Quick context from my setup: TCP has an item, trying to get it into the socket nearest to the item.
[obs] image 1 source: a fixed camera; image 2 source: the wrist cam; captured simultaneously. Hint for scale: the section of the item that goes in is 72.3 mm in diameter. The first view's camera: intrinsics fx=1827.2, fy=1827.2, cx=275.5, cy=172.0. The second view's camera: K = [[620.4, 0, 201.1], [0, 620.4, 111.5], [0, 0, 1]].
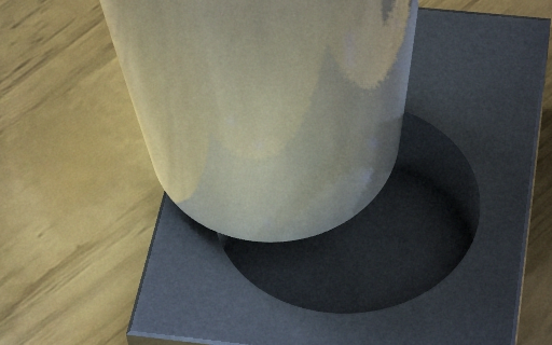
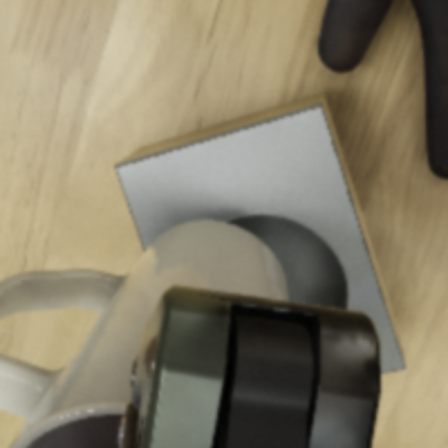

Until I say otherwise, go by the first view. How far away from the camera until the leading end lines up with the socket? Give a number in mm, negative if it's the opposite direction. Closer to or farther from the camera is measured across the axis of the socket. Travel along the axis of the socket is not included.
-15.5
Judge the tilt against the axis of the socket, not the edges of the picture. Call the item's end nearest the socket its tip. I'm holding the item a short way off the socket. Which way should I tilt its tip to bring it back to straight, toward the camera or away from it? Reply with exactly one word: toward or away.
toward
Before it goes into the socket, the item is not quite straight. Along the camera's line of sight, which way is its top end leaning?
Toward the camera
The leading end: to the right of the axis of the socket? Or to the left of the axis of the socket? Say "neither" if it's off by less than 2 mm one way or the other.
left
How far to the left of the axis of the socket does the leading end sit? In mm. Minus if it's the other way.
18.5
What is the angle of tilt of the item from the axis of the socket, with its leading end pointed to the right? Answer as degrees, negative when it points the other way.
0.0
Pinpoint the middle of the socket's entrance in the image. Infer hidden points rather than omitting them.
x=346, y=202
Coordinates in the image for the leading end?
x=274, y=138
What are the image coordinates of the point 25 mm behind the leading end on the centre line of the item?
x=269, y=85
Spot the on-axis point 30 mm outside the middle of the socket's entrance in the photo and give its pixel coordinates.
x=343, y=132
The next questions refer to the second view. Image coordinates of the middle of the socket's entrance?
x=266, y=291
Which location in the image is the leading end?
x=211, y=289
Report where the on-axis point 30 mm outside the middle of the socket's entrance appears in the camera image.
x=259, y=322
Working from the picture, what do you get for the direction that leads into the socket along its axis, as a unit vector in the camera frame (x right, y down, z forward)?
[0.20, -0.15, 0.97]
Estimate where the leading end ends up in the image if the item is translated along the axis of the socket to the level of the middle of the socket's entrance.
x=215, y=279
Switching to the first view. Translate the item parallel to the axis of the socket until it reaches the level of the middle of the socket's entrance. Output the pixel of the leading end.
x=276, y=163
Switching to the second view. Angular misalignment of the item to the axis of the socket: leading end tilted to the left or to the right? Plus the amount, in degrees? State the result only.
4.5 degrees left
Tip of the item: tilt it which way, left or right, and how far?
4.5° to the right
